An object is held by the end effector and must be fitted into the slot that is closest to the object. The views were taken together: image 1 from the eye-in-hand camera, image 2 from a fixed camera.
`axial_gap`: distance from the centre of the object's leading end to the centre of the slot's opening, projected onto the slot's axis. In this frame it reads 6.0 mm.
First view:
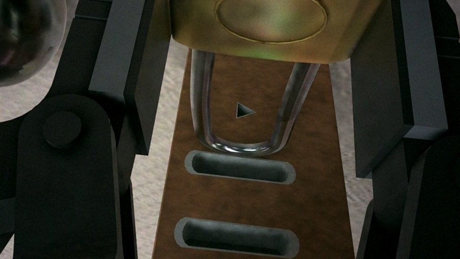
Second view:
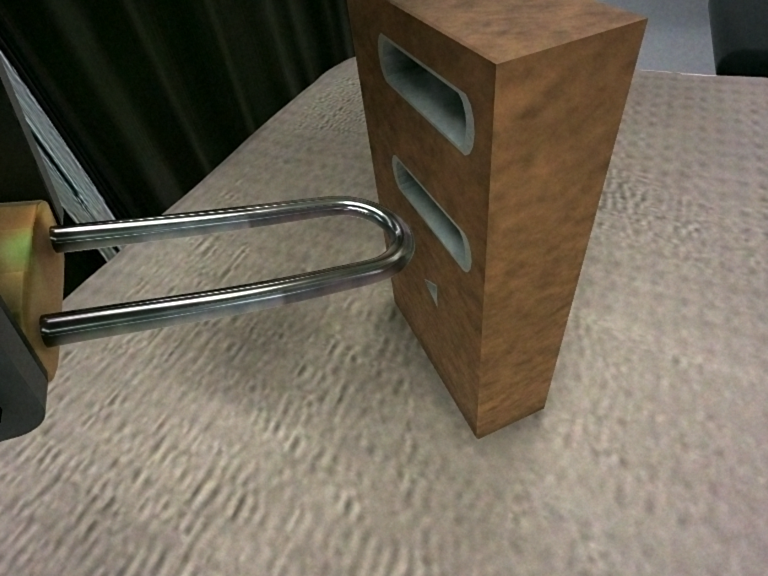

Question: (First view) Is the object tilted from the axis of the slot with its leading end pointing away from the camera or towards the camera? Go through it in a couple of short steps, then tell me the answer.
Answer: Leading end at (238, 152)
50 mm back along its center line: (254, 79)
If it were straight, that would be at (263, 41)
The difference has a component of 33.2 px towards the camera
At about 2.44 px/mm, that's 33.2 / 2.44 = 13.6 mm
Its tail end leans asin(13.6 / 50) = 16° that way, so its leading end points away from the camera
Answer: away
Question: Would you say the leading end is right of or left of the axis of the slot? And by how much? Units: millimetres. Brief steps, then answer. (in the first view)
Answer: Leading end at (238, 152), slot at (240, 167)
Gap along the axis ≈ 6.0 mm
Pushed straight in, it lands at (236, 162)
Its miss has a component of 4.8 px left
Scale that way ≈ 2.74 px/mm
Offset = 4.8 / 2.74 = 1.8 mm
Answer: left, 1.8 mm
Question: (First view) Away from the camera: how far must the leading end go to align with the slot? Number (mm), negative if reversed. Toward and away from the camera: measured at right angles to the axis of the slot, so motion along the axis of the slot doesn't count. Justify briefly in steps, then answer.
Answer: The first view: leading end at (238, 152), slot at (240, 167)
The second view: leading end at (407, 227), slot at (427, 208)
Let g be the gap along the axis, d the offset away from the first view's camera, and s the offset to the right in the first view
s ≈ -1.8 mm
In the first view it looks 4.9 mm out along the axis: 0.6 g + 0.8 d + 0.01 s = 4.9
In the second view it looks 5.7 mm out along the axis: 0.95 g + 0.24 d + 0.22 s = 5.7
Solving: g = 6.0 mm, d = 1.6 mm
Answer: -1.6
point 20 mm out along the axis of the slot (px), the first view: (248, 131)
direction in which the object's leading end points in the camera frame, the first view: [-0.06, 0.42, 0.90]
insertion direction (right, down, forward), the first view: [-0.12, 0.65, 0.75]
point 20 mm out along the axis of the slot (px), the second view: (347, 237)
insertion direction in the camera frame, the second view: [0.92, -0.35, 0.18]
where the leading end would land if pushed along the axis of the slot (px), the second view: (430, 218)
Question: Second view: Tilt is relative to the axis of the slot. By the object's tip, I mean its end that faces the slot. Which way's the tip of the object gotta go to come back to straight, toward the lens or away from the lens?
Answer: Toward
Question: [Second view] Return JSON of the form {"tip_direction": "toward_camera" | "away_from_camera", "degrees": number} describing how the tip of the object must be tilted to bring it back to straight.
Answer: {"tip_direction": "toward_camera", "degrees": 12}
